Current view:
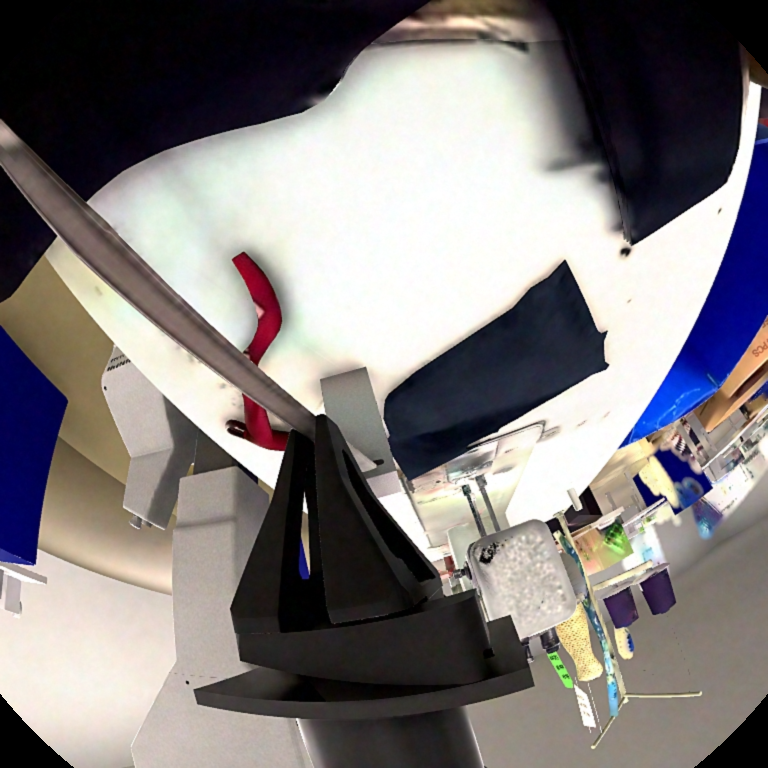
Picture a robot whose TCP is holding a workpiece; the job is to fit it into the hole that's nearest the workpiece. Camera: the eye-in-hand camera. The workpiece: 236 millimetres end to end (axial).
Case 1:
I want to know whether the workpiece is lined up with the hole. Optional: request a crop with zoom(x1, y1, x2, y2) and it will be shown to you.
zoom(320, 430, 420, 530)
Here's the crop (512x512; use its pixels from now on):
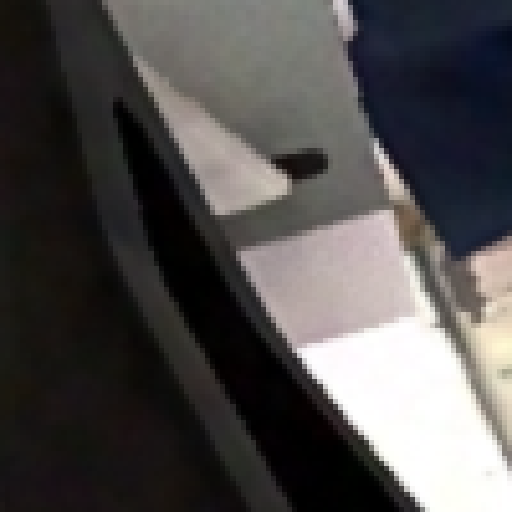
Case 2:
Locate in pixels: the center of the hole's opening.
(276, 171)
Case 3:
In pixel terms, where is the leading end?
(249, 198)
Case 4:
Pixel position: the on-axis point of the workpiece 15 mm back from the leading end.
(204, 167)
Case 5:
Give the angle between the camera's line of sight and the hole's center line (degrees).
27°
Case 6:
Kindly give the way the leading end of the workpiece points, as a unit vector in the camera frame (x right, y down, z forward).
[0.28, 0.45, 0.85]
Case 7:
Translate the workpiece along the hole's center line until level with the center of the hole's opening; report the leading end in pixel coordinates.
(265, 240)
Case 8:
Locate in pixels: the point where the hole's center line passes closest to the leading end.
(260, 127)
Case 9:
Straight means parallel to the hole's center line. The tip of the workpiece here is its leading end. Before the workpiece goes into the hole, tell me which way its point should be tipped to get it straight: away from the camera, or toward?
Toward
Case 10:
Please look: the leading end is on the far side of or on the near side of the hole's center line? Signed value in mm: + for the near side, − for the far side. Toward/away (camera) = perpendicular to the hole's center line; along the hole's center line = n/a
8.4
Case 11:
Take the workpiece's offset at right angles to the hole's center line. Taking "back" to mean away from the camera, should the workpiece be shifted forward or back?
back
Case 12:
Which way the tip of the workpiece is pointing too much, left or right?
It points too much to the right.
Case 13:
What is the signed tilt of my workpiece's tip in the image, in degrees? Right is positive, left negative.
12°
